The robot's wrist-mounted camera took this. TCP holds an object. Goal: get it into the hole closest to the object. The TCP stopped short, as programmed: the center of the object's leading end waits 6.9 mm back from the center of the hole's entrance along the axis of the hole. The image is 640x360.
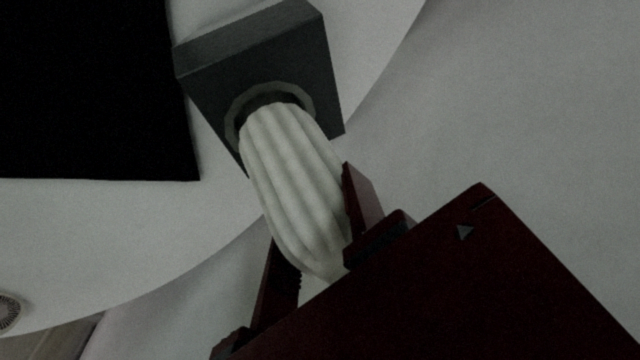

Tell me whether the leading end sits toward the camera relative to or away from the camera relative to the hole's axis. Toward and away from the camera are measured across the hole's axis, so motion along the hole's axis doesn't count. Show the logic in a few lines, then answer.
Leading end at (271, 126), hole at (272, 124)
Gap along the axis ≈ 6.9 mm
Pushed straight in, it lands at (268, 121)
Its miss has a component of 4.9 px toward the camera
Scale that way ≈ 1.06 px/mm
Offset = 4.9 / 1.06 = 4.6 mm
Answer: Toward
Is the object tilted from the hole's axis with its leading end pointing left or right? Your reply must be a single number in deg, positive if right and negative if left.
-2
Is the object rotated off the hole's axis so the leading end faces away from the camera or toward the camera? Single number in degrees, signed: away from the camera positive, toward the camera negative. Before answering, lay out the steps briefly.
Leading end at (271, 126)
50 mm back along its center line: (298, 177)
If it were straight, that would be at (293, 171)
The difference has a component of 8.1 px away from the camera
At about 1.0 px/mm, that's 8.1 / 1.0 = 8.1 mm
Its back end leans asin(8.1 / 50) = 9° that way, so its leading end points toward the camera
Answer: -9
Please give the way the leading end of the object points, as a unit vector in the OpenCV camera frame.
[-0.45, -0.76, 0.46]
